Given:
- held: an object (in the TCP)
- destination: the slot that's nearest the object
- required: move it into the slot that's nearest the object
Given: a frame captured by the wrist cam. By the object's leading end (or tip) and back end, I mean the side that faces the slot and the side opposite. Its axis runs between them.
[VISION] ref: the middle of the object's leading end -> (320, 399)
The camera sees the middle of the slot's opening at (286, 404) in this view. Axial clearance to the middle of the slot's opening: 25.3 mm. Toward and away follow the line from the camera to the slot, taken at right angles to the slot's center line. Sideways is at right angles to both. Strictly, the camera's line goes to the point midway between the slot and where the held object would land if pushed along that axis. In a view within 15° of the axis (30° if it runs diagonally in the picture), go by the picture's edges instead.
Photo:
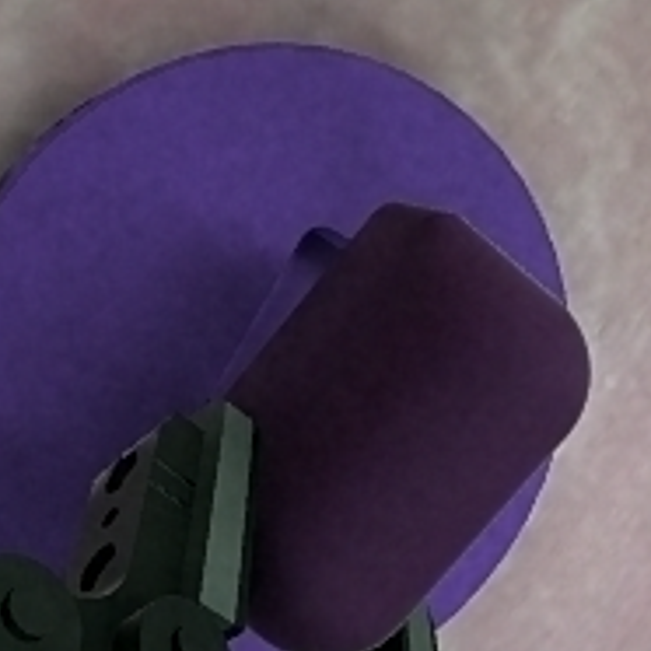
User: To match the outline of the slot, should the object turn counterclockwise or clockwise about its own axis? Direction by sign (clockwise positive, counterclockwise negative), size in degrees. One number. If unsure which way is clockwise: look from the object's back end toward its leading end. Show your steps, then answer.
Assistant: Across its leading end, its midline runs from (196, 549) to (449, 243)
Matched to the slot, that would run from (216, 561) to (430, 228)
So it's rolled about 8° clockwise
Answer: -8
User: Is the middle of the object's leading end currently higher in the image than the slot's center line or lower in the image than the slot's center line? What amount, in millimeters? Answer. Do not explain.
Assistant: Higher, 3.7 mm
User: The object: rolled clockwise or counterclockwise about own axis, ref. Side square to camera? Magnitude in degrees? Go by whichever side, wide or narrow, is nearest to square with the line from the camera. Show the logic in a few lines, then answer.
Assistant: Across its leading end, its midline runs from (196, 549) to (449, 243)
Square to the camera, that would run from (194, 548) to (450, 245)
So it's rolled about 1° counterclockwise
Answer: Counterclockwise, 1°
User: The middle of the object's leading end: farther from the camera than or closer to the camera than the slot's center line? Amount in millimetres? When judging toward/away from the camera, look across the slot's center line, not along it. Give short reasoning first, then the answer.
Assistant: Leading end at (320, 399), slot at (286, 404)
Gap along the axis ≈ 25.3 mm
Pushed straight in, it lands at (265, 370)
Its miss has a component of 34.6 px closer to the camera
Scale that way ≈ 4.82 px/mm
Offset = 34.6 / 4.82 = 7.2 mm
Answer: Closer, 7.2 mm
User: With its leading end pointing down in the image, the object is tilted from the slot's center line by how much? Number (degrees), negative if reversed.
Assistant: -5
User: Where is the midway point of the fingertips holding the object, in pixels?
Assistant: (274, 534)
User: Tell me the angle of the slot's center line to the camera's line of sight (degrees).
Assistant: 26°
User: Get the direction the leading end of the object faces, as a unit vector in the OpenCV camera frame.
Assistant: [-0.25, -0.30, 0.92]
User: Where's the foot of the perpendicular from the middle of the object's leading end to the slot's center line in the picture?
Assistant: (342, 438)
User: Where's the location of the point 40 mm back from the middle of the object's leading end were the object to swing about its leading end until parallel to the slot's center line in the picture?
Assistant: (455, 471)
